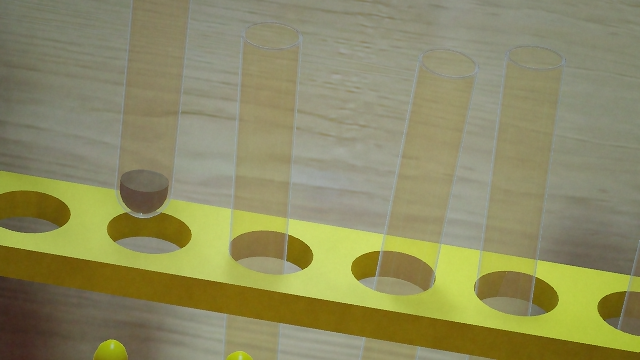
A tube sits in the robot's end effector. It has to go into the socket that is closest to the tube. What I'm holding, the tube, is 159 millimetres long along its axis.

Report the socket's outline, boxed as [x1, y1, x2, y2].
[106, 210, 191, 254]
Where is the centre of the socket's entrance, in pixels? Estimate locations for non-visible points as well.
x=149, y=231
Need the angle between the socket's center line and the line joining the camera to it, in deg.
59.7
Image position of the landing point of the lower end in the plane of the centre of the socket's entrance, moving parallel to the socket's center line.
x=140, y=226
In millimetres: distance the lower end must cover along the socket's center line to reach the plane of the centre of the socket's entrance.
3.8 mm
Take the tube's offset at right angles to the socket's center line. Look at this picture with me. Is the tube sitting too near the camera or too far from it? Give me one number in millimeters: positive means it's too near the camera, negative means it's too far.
-2.1 mm
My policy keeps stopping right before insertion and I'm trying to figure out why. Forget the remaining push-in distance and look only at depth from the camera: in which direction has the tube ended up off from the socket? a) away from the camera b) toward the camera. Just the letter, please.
a
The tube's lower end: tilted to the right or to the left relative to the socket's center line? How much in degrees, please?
0.4° right
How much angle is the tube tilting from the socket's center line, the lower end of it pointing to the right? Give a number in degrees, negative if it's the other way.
0.4
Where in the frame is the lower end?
x=141, y=214
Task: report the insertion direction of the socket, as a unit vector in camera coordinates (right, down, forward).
[-0.12, 0.87, 0.48]
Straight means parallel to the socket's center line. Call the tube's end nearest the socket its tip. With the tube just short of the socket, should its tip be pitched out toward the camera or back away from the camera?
Back away from the camera
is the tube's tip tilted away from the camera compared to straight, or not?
no
